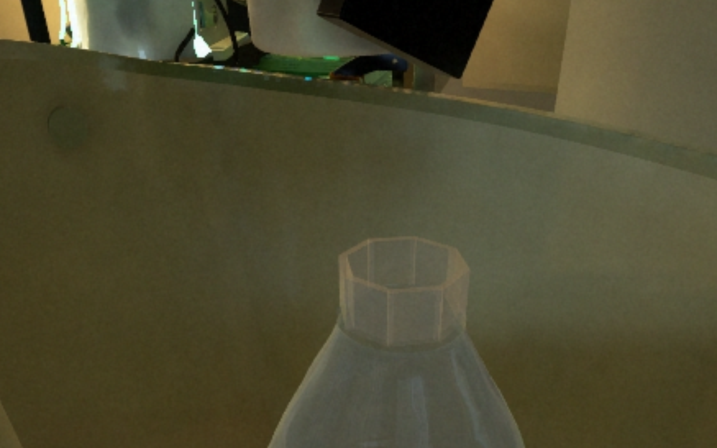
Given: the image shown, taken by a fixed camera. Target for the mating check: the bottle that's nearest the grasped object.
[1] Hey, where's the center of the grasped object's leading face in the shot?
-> [344, 44]
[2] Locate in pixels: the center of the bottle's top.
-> [402, 262]
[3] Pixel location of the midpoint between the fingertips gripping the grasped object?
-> [339, 40]
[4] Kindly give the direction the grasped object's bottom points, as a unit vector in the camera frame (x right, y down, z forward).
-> [0.03, 0.86, 0.51]
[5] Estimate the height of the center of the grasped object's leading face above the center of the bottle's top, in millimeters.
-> 34.0 mm
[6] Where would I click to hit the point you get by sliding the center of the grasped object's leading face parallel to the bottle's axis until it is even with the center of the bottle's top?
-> [347, 245]
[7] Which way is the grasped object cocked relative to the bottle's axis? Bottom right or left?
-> right
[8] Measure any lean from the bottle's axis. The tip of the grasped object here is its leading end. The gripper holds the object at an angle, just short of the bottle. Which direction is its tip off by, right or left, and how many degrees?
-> Right, 2 degrees
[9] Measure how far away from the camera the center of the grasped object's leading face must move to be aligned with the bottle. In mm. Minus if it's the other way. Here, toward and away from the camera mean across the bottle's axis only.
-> -6.8
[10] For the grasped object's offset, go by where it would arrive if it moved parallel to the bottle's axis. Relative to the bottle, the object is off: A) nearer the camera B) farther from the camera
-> B
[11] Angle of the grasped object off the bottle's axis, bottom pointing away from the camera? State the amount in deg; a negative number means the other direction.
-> -1
